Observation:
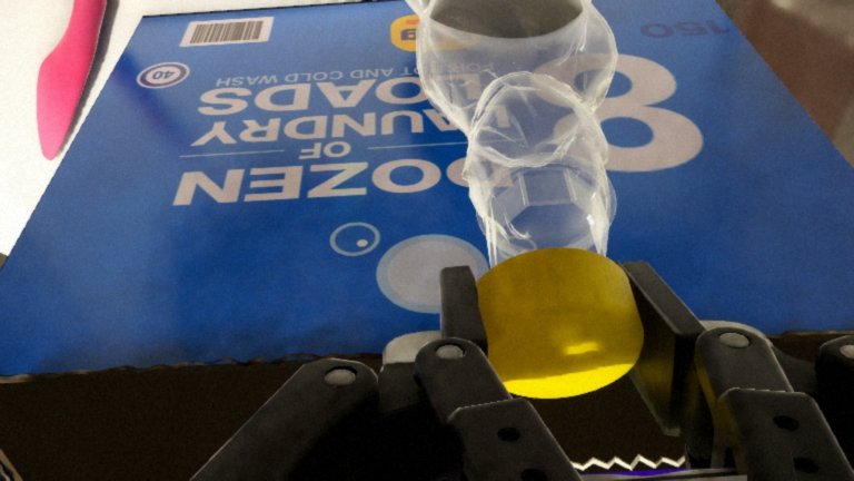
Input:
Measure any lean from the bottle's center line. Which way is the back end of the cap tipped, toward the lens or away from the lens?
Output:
Away from the lens

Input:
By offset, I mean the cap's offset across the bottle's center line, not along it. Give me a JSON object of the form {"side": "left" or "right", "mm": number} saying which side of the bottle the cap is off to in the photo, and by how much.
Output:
{"side": "left", "mm": 2.7}

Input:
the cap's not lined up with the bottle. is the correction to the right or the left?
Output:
to the right

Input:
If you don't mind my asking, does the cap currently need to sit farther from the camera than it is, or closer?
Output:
farther

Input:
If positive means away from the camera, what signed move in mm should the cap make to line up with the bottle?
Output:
+3.8 mm
